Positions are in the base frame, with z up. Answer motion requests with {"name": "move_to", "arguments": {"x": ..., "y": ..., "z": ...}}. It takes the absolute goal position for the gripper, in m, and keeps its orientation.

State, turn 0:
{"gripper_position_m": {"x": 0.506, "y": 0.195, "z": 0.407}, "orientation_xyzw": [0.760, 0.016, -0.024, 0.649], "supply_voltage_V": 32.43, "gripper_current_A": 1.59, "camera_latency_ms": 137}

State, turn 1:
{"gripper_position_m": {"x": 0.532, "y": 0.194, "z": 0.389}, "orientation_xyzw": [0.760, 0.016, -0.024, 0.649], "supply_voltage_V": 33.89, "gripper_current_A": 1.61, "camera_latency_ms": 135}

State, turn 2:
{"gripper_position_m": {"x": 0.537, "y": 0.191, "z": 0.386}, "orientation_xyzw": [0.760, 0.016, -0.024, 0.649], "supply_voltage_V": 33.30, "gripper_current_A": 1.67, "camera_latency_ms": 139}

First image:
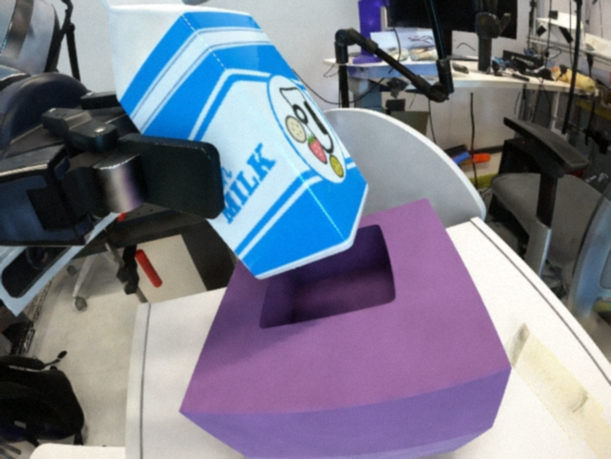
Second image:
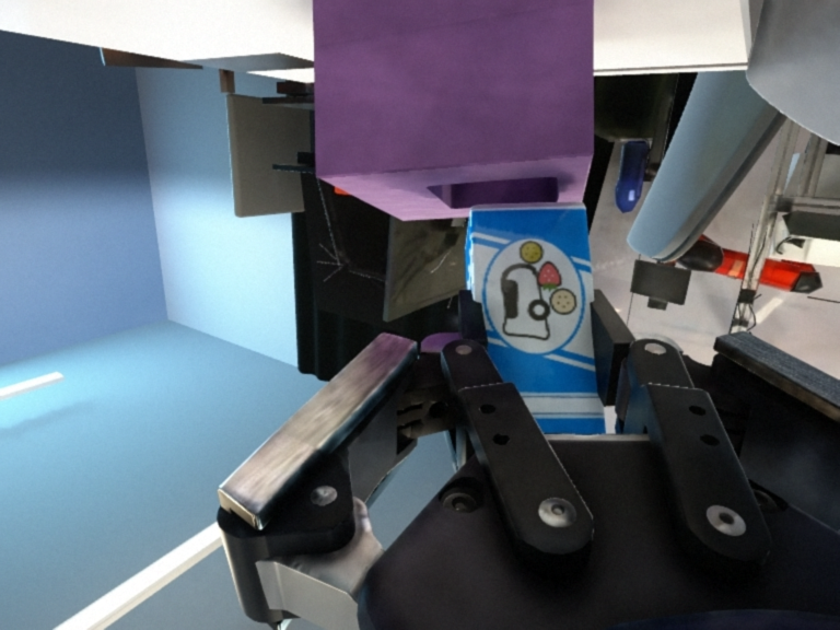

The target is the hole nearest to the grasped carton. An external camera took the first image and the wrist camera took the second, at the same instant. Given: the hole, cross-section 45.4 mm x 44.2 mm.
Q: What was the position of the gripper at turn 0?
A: {"x": 0.506, "y": 0.195, "z": 0.407}
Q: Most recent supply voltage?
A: 33.30 V
